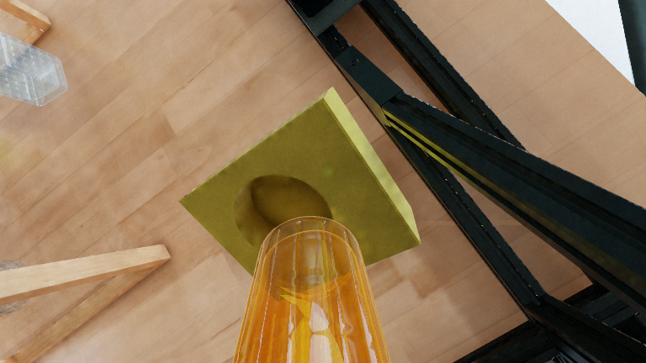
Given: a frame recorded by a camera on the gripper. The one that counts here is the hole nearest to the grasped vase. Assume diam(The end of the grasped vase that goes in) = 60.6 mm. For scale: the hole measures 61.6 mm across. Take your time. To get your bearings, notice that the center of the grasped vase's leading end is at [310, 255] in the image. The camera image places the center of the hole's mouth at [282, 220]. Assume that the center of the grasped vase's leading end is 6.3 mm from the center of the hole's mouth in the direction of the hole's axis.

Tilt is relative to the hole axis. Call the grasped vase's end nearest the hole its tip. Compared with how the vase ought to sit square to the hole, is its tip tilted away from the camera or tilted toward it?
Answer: Away from the camera
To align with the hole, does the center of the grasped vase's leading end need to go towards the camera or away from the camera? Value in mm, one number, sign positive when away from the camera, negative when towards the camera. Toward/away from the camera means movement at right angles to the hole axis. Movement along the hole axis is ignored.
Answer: -12.6
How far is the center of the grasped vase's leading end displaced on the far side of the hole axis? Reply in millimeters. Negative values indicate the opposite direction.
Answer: 12.6
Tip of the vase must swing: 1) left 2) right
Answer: 2
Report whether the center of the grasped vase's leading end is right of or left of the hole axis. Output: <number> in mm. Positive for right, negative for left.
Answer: 23.1
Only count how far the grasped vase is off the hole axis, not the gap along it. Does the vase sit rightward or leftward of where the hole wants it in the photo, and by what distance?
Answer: Rightward, 23.1 mm
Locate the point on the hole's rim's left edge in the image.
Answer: [234, 203]
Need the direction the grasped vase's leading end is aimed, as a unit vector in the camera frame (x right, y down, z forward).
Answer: [-0.06, -0.44, 0.90]
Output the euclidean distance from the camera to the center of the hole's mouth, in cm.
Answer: 16.5 cm
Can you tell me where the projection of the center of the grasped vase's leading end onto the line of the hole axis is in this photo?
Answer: [279, 226]
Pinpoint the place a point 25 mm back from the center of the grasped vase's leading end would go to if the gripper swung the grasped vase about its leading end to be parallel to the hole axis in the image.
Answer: [301, 287]
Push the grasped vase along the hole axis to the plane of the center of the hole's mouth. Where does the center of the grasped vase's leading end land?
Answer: [312, 248]
